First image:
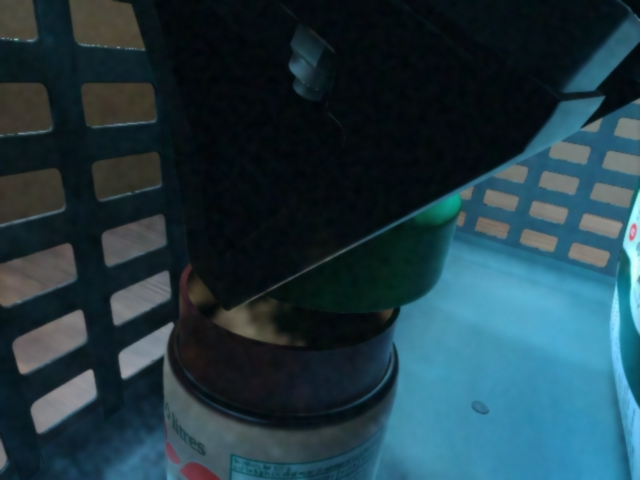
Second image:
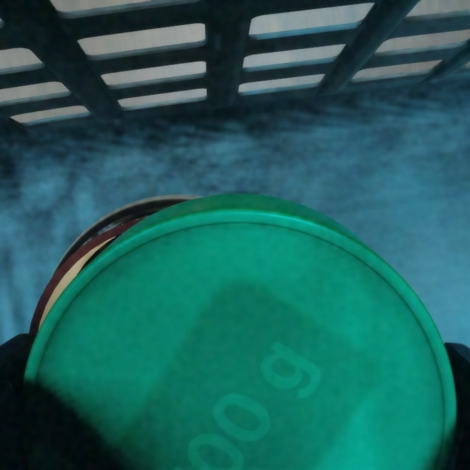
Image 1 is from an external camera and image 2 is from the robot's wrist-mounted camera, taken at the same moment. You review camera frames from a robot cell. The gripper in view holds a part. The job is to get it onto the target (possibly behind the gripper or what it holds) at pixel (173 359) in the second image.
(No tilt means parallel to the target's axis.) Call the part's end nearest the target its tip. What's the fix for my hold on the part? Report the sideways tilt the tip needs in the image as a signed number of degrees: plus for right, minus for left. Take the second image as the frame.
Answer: -4°
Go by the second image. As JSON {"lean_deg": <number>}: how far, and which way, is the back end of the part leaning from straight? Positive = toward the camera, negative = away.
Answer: {"lean_deg": -4}
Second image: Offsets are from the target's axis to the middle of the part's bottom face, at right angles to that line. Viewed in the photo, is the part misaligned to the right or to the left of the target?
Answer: Right
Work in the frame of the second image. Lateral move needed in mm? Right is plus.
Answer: -12 mm
